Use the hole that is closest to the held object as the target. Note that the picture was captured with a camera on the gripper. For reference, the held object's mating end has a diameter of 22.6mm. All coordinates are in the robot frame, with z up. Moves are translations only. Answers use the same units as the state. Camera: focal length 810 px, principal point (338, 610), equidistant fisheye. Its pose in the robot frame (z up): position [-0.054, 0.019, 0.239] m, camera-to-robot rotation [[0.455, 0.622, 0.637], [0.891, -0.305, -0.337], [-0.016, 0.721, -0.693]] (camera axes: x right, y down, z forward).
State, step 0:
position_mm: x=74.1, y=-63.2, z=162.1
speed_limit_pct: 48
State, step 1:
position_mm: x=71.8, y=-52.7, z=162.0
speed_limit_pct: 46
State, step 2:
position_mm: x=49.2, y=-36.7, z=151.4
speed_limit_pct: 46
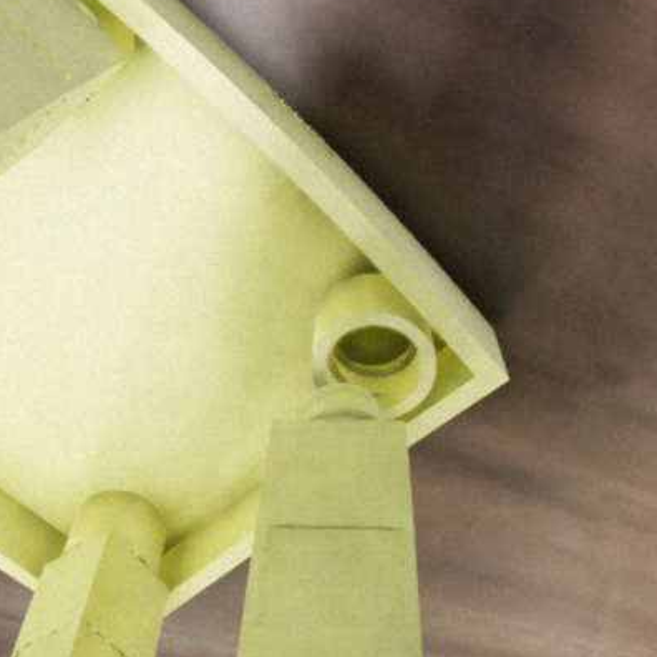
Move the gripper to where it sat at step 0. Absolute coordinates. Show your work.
Now at x=49.2, y=-36.7, z=151.4
Move by x=24.9, y=-26.5, z=10.7
x: 49.2 + 24.9 = 74.1
y: -36.7 - 26.5 = -63.2
z: 151.4 + 10.7 = 162.1
=> x=74.1, y=-63.2, z=162.1
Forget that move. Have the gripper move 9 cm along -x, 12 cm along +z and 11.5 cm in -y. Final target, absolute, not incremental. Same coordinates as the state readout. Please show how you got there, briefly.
Now at x=49.2, y=-36.7, z=151.4
Move by x=-90.0, y=-115.0, z=120.0
x: 49.2 - 90.0 = -40.8
y: -36.7 - 115.0 = -151.7
z: 151.4 + 120.0 = 271.4
=> x=-40.8, y=-151.7, z=271.4
